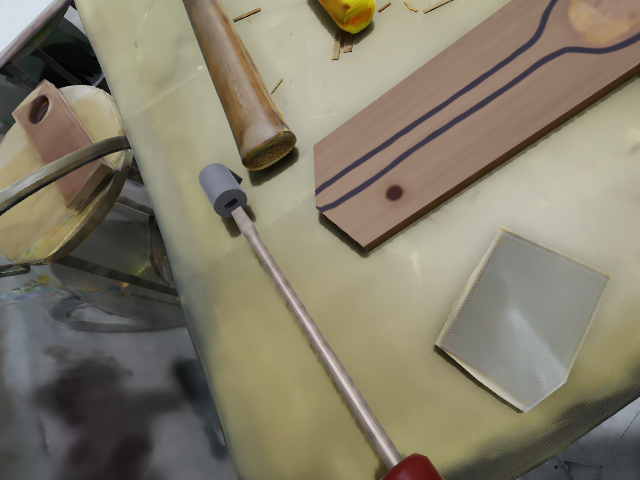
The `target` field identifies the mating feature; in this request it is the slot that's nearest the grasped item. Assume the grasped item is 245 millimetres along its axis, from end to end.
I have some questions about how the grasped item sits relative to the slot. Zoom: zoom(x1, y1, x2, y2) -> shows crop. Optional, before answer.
zoom(190, 150, 290, 250)
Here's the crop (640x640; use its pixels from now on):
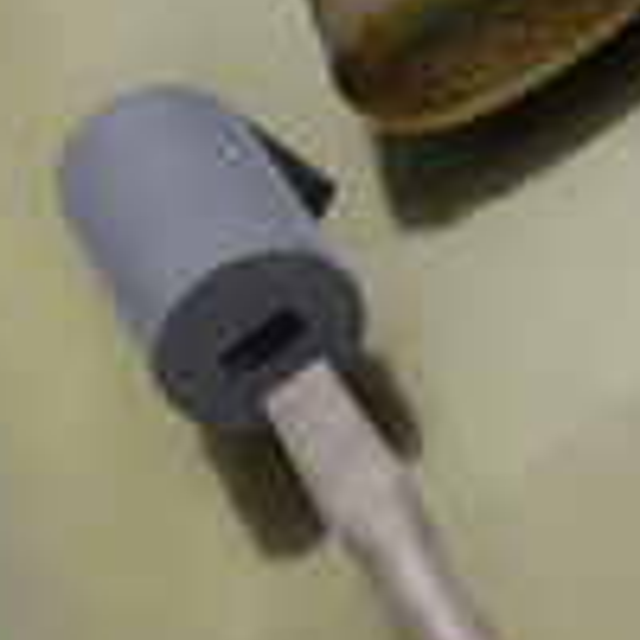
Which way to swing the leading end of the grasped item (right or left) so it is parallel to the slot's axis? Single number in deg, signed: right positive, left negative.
0
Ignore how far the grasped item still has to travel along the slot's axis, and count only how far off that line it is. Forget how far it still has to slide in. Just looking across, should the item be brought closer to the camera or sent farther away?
farther away
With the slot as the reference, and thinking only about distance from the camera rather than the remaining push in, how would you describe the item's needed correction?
Further from the camera
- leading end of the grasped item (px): [294, 383]
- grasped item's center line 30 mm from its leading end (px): [420, 583]
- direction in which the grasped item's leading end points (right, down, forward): [-0.50, -0.61, 0.62]
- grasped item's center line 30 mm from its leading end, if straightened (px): [422, 587]
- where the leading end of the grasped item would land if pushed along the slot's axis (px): [259, 327]
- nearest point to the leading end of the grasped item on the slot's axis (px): [298, 400]
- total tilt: 1 deg
